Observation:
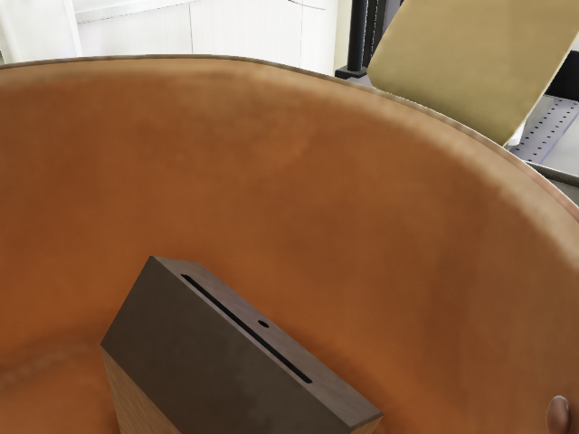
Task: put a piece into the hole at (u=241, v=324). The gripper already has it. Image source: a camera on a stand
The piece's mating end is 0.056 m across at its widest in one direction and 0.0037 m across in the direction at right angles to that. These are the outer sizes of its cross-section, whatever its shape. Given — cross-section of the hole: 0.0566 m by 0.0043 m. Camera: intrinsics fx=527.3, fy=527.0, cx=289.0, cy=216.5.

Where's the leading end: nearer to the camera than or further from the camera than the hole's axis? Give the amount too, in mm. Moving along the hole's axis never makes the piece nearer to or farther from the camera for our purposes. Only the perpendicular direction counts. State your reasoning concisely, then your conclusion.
Leading end at [423, 115], hole at [241, 324]
Gap along the axis ≈ 85.2 mm
Pushed straight in, it lands at [292, 332]
Its miss has a component of 19.9 px further from the camera
Scale that way ≈ 0.92 px/mm
Offset = 19.9 / 0.92 = 21.6 mm
=> 21.6 mm further
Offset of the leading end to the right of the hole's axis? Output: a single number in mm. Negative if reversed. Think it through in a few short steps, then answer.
Leading end at [423, 115], hole at [241, 324]
Gap along the axis ≈ 85.2 mm
Pushed straight in, it lands at [292, 332]
Its miss has a component of 47.4 px to the right
Scale that way ≈ 3.08 px/mm
Offset = 47.4 / 3.08 = 15.4 mm
=> 15.4
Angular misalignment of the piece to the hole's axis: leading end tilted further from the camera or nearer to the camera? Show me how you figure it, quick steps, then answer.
If it were straight, the piece would be seen about 101° from end-on
It's seen about 90° from end-on
Its tail end leans 101 - 90 = 11° nearer to the camera, so its leading end points further from the camera
=> further
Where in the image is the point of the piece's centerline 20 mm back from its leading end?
[458, 60]
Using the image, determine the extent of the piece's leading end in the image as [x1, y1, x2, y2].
[367, 83, 486, 152]
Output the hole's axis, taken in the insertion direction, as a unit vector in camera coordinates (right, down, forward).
[-0.51, 0.86, 0.10]
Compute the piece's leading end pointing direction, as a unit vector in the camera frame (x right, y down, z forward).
[-0.48, 0.83, 0.29]
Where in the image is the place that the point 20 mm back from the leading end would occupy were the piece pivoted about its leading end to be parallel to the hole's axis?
[456, 61]
